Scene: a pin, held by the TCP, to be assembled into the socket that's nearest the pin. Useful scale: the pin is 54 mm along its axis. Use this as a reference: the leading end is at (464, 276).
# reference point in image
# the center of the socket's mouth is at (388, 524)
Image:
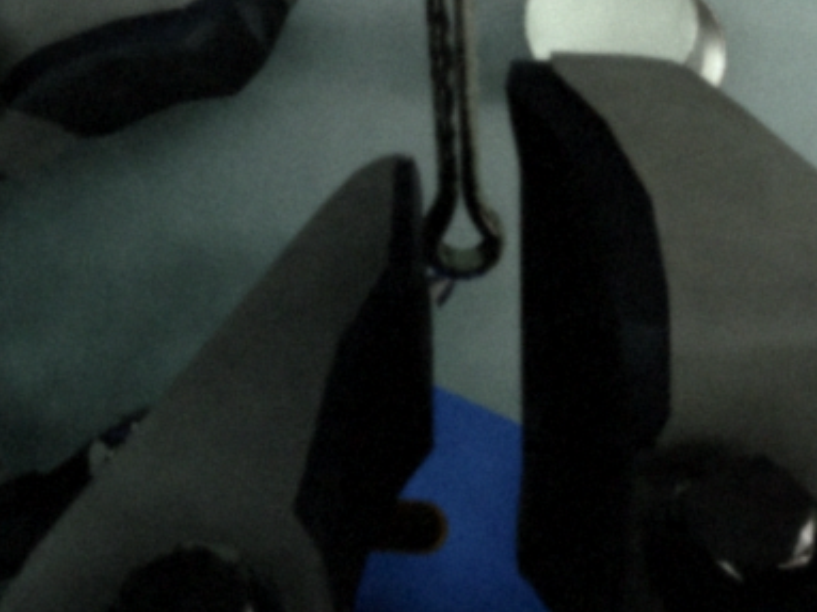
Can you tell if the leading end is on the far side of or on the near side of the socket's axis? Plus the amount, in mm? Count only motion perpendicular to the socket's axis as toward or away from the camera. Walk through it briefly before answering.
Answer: Leading end at (464, 276), socket at (388, 524)
Gap along the axis ≈ 33.5 mm
Pushed straight in, it lands at (423, 539)
Its miss has a component of 10.0 px to the near side
Scale that way ≈ 7.14 px/mm
Offset = 10.0 / 7.14 = 1.4 mm
Answer: Near side, 1.4 mm
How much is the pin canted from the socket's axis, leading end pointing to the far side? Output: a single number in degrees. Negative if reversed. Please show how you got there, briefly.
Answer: If it were straight, the pin would be seen about 54° from end-on
It's seen about 55° from end-on
Its back end leans 55 - 54 = 1° to the far side, so its leading end points to the near side
Answer: -1
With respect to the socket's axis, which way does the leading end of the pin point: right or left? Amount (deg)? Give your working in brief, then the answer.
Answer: Leading end at (464, 276)
20 mm back along its center line: (454, 78)
If it were straight, that would be at (495, 82)
The difference has a component of 40.9 px left
At about 12.05 px/mm, that's 40.9 / 12.05 = 3.4 mm
Its back end leans asin(3.4 / 20) = 10° that way, so its leading end points right
Answer: Right, 10°
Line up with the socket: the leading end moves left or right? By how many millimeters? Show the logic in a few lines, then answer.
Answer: Leading end at (464, 276), socket at (388, 524)
Gap along the axis ≈ 33.5 mm
Pushed straight in, it lands at (423, 539)
Its miss has a component of 35.9 px right
Scale that way ≈ 9.74 px/mm
Offset = 35.9 / 9.74 = 3.7 mm
Answer: Left, 3.7 mm
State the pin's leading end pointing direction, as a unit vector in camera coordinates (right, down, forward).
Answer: [0.00, 0.85, 0.53]
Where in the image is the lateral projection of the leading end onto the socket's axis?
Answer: (425, 261)
